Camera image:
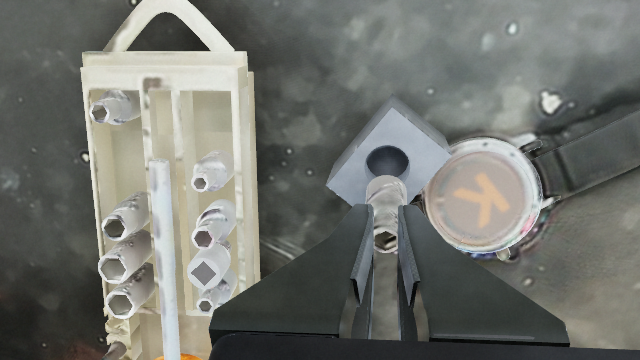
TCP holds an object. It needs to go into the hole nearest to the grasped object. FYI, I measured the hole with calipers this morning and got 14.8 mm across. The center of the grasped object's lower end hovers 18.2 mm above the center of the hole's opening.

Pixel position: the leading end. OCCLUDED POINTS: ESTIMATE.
(386, 191)

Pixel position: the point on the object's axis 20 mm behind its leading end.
(385, 230)

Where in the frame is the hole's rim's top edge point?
(387, 145)

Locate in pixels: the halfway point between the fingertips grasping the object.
(386, 224)

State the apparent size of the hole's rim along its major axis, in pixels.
46 px

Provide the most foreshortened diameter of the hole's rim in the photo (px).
44 px

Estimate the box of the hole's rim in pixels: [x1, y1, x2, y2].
[364, 145, 410, 189]

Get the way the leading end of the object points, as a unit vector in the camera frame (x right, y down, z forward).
[0.10, -0.51, 0.85]

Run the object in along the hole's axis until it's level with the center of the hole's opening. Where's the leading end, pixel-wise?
(386, 176)

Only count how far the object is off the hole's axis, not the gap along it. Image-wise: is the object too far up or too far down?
Too far down

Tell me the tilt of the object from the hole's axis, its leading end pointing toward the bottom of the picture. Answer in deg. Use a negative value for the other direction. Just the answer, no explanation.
-16

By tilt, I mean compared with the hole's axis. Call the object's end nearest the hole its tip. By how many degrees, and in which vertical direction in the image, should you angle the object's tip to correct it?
16° down
